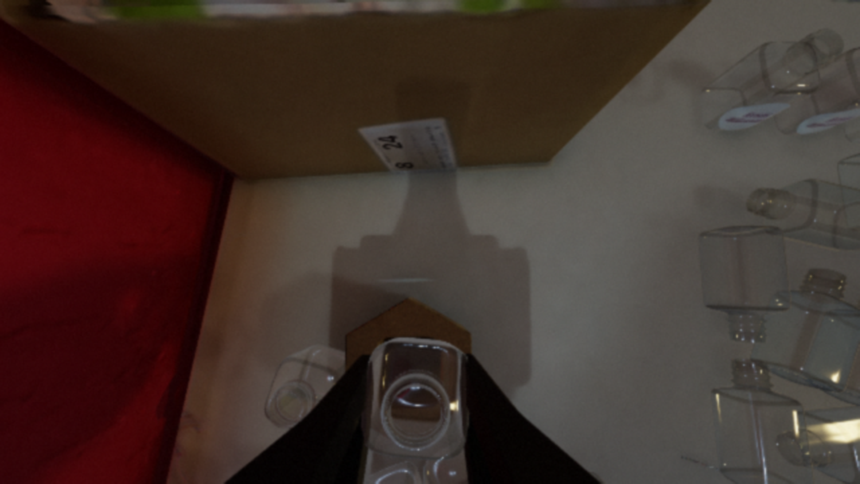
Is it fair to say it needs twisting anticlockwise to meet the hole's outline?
Yes
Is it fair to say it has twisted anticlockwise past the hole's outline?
No
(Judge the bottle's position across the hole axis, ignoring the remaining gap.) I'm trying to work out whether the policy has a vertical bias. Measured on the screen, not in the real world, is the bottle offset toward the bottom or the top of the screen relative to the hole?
Top
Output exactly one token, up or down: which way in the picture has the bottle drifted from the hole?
up
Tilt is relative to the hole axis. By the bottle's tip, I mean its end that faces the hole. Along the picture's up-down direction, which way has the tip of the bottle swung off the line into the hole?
Downward
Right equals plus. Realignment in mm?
-5.0 mm
